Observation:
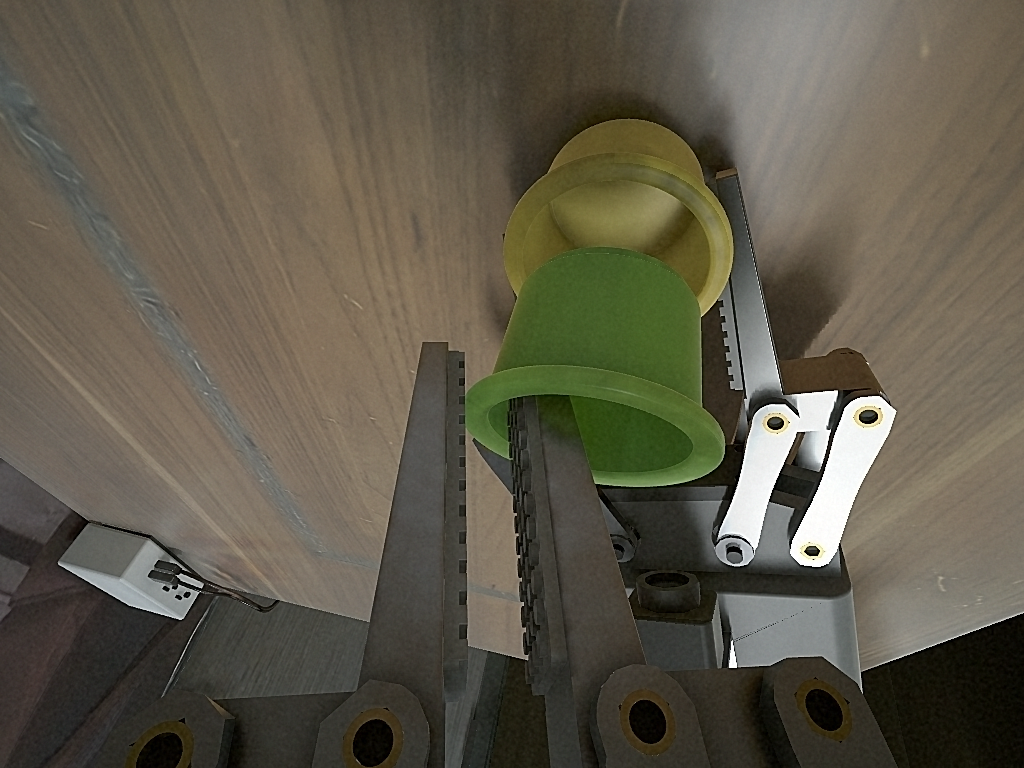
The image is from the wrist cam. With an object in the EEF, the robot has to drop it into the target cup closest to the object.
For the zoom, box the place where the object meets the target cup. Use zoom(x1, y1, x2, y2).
zoom(340, 30, 850, 540)
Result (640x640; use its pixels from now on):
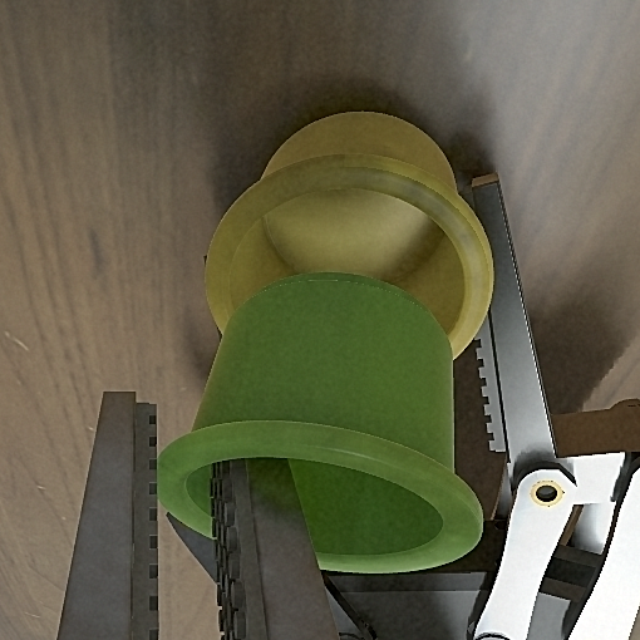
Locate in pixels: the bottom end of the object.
[335, 341]
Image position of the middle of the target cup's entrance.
[341, 299]
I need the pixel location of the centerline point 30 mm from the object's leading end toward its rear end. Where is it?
[311, 495]
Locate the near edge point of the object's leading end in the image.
[345, 271]
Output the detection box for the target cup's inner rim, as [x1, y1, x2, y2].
[226, 190, 464, 383]
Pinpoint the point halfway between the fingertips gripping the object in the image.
[184, 458]
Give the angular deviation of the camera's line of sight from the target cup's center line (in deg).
37°
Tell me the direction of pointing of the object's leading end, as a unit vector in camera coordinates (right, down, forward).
[0.21, -0.88, 0.44]
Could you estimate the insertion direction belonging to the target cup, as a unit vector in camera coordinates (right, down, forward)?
[0.20, -0.75, 0.62]
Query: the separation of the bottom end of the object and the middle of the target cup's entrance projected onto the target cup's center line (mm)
14.7 mm
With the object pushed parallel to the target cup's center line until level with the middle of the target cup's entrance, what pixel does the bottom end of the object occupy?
[342, 291]
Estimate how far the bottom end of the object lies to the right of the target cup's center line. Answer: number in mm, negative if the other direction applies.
0.1
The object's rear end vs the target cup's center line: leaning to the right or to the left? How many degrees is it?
left, 1°
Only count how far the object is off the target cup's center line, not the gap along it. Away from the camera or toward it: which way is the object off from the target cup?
toward
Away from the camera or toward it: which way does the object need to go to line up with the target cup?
away
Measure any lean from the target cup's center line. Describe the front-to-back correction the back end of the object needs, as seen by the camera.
Leaning toward the camera
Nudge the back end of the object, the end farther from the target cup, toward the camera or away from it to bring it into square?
Toward the camera
